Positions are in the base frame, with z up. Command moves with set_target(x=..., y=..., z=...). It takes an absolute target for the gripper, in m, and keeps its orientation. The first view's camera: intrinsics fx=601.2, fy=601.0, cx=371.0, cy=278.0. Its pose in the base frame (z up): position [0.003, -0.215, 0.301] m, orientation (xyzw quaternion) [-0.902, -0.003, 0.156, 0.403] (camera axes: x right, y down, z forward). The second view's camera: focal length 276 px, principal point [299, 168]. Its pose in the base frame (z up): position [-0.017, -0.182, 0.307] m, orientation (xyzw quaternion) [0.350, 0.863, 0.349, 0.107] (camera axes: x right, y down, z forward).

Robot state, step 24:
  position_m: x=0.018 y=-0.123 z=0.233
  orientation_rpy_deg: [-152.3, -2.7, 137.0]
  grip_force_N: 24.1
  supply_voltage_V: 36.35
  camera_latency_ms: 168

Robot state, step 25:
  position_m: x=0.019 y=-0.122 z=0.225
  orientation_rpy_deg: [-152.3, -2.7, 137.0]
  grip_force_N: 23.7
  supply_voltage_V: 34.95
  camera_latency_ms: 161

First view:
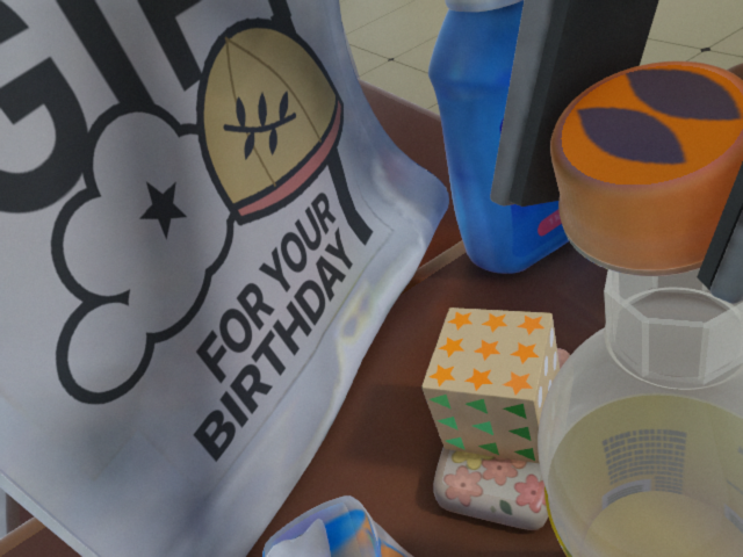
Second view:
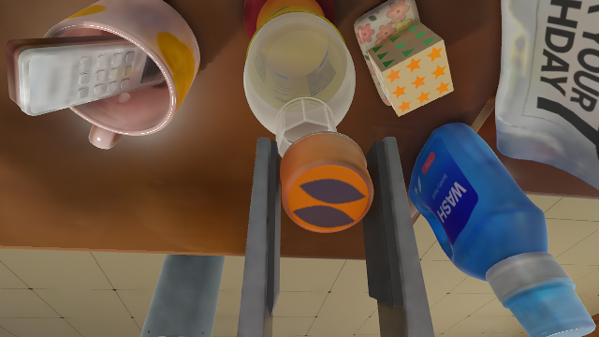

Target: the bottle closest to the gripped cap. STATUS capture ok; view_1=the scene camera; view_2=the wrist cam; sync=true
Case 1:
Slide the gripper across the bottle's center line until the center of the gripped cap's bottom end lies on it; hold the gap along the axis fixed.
set_target(x=0.023, y=-0.125, z=0.225)
